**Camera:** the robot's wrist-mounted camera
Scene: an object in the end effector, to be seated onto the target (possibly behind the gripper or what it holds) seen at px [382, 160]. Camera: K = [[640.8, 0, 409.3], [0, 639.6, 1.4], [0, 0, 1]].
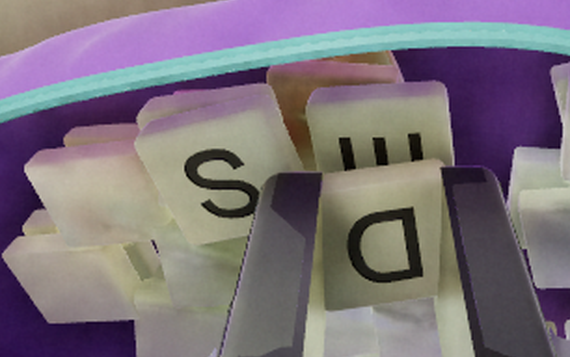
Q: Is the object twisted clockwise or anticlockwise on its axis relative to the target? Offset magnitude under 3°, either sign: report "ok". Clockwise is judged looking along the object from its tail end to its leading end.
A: ok
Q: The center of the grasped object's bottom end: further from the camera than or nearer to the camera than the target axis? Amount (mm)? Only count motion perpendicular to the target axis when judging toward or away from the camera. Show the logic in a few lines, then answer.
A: Leading end at (381, 224), target at (382, 160)
Gap along the axis ≈ 4.1 mm
Pushed straight on, it lands at (384, 203)
Its miss has a component of 42.4 px further from the camera
Scale that way ≈ 5.77 px/mm
Offset = 42.4 / 5.77 = 7.3 mm
Answer: 7.3 mm further
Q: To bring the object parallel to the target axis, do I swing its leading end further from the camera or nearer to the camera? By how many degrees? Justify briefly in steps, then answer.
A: If it were straight, the object would be seen about 44° from end-on
It's seen about 38° from end-on
Its tail end leans 44 - 38 = 6° nearer to the camera, so its leading end points further from the camera
Answer: 6° nearer
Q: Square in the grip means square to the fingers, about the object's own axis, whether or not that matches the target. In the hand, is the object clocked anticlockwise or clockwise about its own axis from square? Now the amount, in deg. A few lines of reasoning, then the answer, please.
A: Across its leading end, its midline runs from (311, 234) to (451, 215)
Square in the fingers, that would run from (310, 226) to (451, 223)
So it's rolled about 8° anticlockwise
Answer: 8° anticlockwise
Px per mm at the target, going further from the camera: 6.0
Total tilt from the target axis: 9°
